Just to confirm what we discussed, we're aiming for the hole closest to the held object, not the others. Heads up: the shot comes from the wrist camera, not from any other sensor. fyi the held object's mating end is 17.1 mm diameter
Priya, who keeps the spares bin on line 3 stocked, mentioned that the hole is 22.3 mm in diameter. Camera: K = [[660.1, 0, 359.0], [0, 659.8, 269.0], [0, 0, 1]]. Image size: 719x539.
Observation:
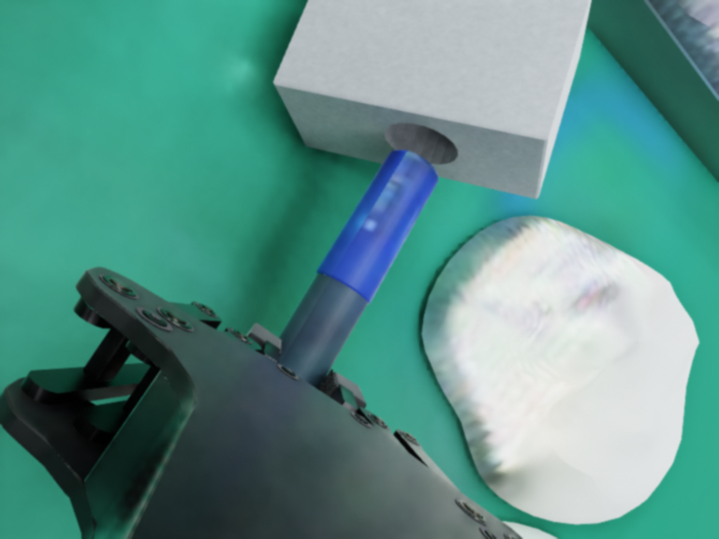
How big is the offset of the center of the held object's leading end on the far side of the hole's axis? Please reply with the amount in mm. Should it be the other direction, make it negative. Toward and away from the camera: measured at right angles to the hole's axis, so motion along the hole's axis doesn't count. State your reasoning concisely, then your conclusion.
Leading end at (415, 164), hole at (420, 144)
Gap along the axis ≈ 6.6 mm
Pushed straight in, it lands at (422, 145)
Its miss has a component of 0.1 px further from the camera
Scale that way ≈ 1.55 px/mm
Offset = 0.1 / 1.55 = 0.1 mm
Final answer: 0.1
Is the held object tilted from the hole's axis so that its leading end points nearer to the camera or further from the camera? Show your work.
If it were straight, the held object would be seen about 65° from end-on
It's seen about 68° from end-on
Its back end leans 68 - 65 = 3° further from the camera, so its leading end points nearer to the camera
Final answer: Nearer
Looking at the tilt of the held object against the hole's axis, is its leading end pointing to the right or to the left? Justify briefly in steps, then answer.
Leading end at (415, 164)
50 mm back along its center line: (328, 312)
If it were straight, that would be at (358, 325)
The difference has a component of 33.2 px to the left
At about 3.66 px/mm, that's 33.2 / 3.66 = 9.1 mm
Its back end leans asin(9.1 / 50) = 10° that way, so its leading end points to the right
Final answer: Right
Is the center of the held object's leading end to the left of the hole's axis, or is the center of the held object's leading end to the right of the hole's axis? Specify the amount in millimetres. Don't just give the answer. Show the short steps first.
Leading end at (415, 164), hole at (420, 144)
Gap along the axis ≈ 6.6 mm
Pushed straight in, it lands at (422, 145)
Its miss has a component of 1.5 px to the right
Scale that way ≈ 3.42 px/mm
Offset = 1.5 / 3.42 = 0.4 mm
Final answer: Right, 0.4 mm
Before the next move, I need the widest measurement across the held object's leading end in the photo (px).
56 px
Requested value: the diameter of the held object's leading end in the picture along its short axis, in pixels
22 px
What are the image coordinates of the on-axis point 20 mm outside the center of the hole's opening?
(399, 205)
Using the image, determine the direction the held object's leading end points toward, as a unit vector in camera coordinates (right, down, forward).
[0.50, -0.84, 0.21]
